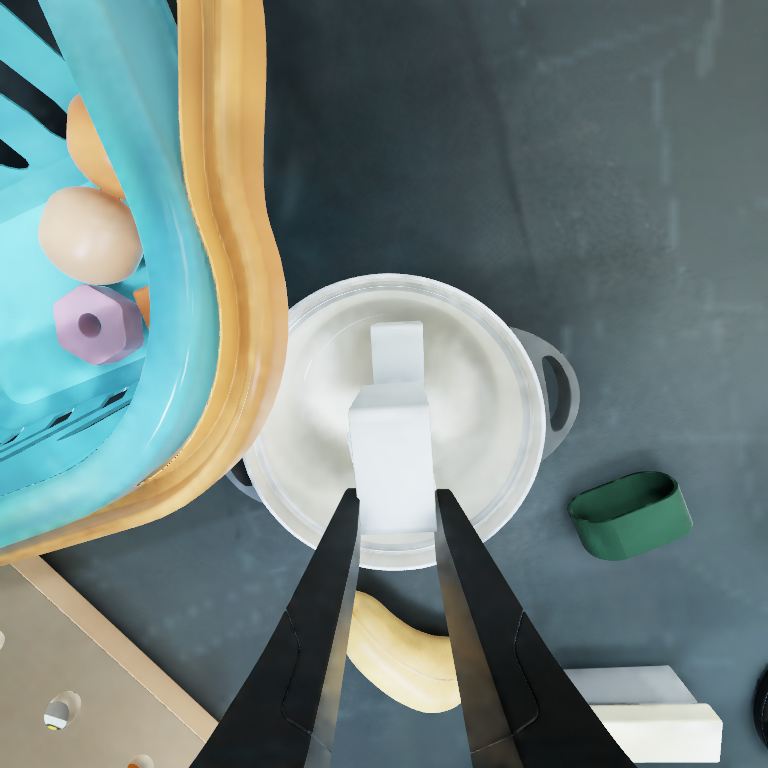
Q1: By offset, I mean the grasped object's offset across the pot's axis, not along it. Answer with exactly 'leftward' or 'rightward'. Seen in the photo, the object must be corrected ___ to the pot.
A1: leftward
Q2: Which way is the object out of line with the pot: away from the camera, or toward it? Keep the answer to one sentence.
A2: It is out of line toward the camera.
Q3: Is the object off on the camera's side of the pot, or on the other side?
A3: the camera's side
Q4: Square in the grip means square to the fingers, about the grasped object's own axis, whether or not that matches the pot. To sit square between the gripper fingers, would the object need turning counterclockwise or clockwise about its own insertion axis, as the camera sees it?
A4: Clockwise
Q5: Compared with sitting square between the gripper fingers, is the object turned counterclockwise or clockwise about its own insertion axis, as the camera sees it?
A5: Counterclockwise
